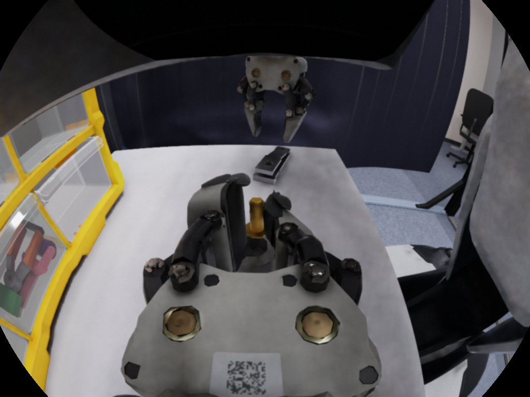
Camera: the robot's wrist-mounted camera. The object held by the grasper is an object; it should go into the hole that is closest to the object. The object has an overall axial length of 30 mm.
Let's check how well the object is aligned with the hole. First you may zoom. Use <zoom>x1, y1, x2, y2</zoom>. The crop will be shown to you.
<zoom>210, 190, 310, 290</zoom>
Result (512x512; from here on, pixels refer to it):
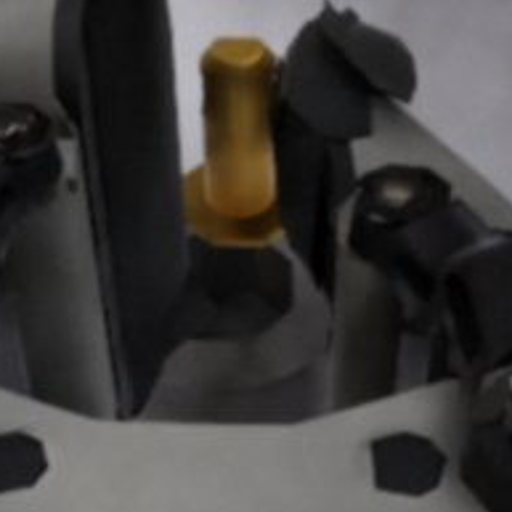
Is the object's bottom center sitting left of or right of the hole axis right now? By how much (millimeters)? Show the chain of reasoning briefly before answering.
Bottom at (240, 203), hole at (224, 283)
Gap along the axis ≈ 19.6 mm
Pushed straight in, it lands at (240, 282)
Its miss has a component of 15.9 px right
Scale that way ≈ 6.15 px/mm
Offset = 15.9 / 6.15 = 2.6 mm
So: right, 2.6 mm
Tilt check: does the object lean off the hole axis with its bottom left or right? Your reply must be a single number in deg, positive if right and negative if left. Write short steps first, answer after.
Bottom at (240, 203)
20 mm back along its center line: (238, 102)
If it were straight, that would be at (241, 107)
The difference has a component of 2.5 px left
At about 7.37 px/mm, that's 2.5 / 7.37 = 0.3 mm
Its back end leans asin(0.3 / 20) = 1° that way, so its bottom points right
So: 1
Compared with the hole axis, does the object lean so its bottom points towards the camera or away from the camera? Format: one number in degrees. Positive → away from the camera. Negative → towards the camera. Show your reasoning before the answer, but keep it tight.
If it were straight, the object would be seen about 41° from end-on
It's seen about 44° from end-on
Its back end leans 44 - 41 = 3° away from the camera, so its bottom points towards the camera
So: -3
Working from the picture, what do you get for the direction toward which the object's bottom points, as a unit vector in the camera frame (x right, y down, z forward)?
[-0.01, 0.79, 0.61]
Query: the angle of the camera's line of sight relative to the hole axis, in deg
36 degrees
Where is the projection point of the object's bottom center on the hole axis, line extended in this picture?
(223, 205)
